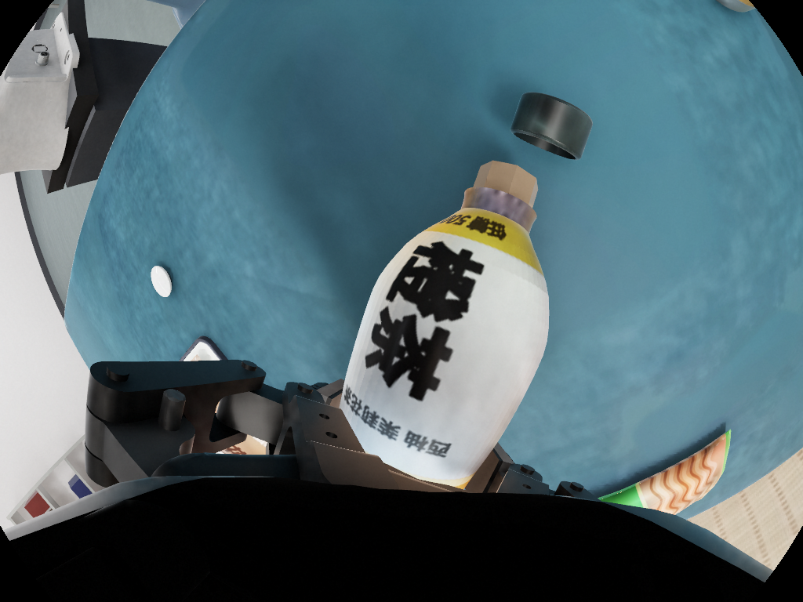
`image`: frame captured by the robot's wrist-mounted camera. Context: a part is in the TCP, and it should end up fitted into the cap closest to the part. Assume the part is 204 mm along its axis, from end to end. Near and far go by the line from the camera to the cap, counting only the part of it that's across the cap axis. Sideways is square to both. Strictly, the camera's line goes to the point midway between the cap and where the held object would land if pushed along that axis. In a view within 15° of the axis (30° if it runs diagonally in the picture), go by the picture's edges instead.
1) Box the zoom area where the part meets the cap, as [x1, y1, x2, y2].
[280, 110, 630, 460]
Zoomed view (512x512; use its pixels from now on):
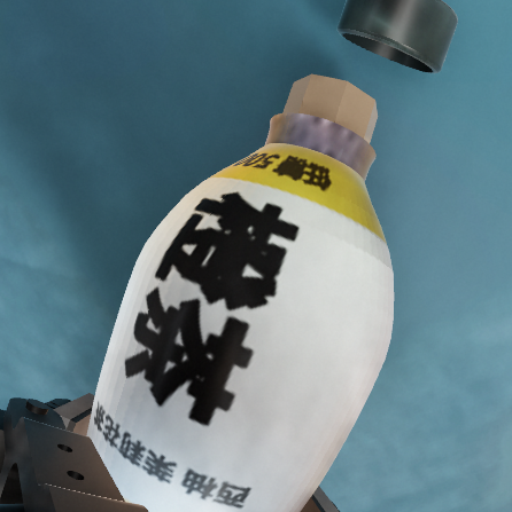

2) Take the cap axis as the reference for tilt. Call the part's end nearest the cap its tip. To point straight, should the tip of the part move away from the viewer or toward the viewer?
toward

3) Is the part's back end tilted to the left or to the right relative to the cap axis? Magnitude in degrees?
3.0° right

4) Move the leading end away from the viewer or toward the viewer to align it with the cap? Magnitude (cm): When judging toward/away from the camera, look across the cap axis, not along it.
Can't tell exactly from this view: probably between 0.40 cm toward and 0.60 cm away. I'd look again from closer, or from another side.

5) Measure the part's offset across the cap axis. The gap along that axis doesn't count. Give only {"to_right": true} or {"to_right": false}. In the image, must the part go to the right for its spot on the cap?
{"to_right": true}

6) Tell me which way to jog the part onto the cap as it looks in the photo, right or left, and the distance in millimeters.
Right, 8.7 millimeters

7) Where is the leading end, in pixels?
[336, 98]

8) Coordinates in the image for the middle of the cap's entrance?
[387, 52]

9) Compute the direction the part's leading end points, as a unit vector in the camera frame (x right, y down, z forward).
[0.36, -0.93, -0.05]

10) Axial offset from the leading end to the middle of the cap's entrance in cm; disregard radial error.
1.74 cm

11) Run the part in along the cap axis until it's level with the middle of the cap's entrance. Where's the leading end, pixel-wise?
[357, 40]

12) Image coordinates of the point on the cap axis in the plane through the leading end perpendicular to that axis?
[366, 111]
